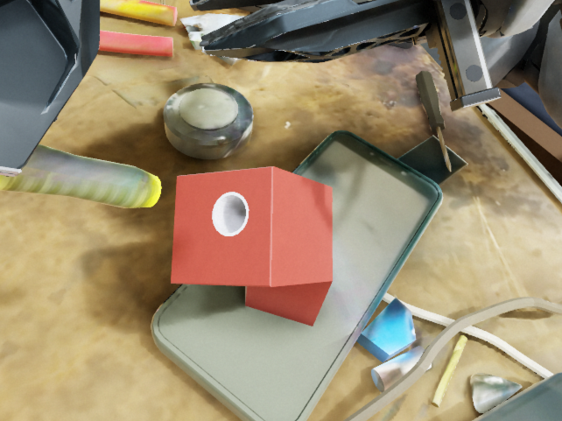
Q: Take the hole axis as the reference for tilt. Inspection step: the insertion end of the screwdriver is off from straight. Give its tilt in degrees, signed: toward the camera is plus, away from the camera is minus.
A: 11°

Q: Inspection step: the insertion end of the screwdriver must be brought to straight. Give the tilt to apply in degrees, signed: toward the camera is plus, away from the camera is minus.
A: -11°

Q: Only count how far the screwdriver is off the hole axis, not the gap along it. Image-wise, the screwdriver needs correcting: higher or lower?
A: Lower

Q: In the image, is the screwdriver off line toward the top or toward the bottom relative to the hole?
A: Toward the top

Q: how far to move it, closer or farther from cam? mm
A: closer, 2 mm

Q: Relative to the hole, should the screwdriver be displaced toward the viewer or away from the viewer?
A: Toward the viewer

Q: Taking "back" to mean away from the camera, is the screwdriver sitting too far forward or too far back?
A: too far back
